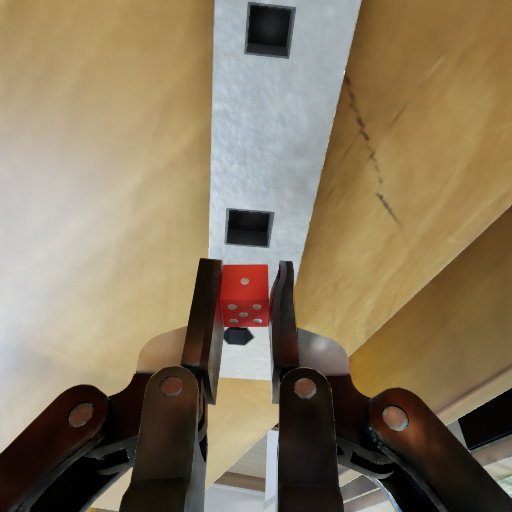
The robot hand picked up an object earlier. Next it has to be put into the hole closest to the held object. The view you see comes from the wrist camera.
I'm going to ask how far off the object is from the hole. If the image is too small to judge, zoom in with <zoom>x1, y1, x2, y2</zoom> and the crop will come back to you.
<zoom>170, 170, 340, 340</zoom>
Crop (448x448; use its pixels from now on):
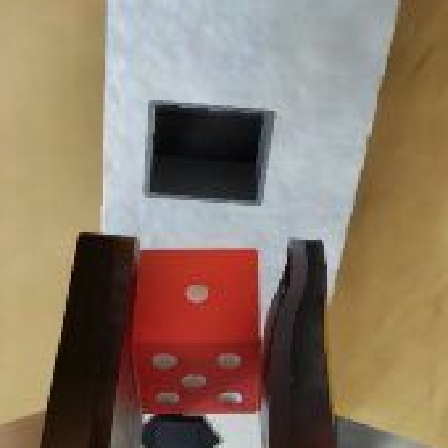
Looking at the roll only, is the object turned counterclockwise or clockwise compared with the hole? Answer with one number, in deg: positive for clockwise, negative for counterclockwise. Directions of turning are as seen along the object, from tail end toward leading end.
-6
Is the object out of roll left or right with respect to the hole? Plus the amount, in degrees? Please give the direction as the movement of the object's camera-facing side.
6° left
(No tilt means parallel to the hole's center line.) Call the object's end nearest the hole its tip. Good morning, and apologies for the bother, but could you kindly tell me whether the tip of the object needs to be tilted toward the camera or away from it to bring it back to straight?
Away
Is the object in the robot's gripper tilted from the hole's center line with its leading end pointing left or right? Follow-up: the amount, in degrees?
1° left
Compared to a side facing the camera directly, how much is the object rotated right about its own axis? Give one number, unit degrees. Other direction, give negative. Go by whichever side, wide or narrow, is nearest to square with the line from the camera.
-3
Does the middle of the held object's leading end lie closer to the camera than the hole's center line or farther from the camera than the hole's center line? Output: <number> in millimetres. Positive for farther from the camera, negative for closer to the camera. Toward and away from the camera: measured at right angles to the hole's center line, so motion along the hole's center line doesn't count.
3
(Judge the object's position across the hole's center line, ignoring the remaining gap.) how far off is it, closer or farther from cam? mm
farther, 3 mm
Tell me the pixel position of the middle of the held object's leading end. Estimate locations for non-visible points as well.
(200, 285)
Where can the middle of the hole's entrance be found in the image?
(207, 155)
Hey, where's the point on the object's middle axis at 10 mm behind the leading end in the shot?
(198, 351)
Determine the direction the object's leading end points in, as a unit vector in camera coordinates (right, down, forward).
[0.01, -0.72, 0.69]
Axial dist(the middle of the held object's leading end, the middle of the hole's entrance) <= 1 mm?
No
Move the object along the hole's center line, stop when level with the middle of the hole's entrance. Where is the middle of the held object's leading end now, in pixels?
(206, 172)
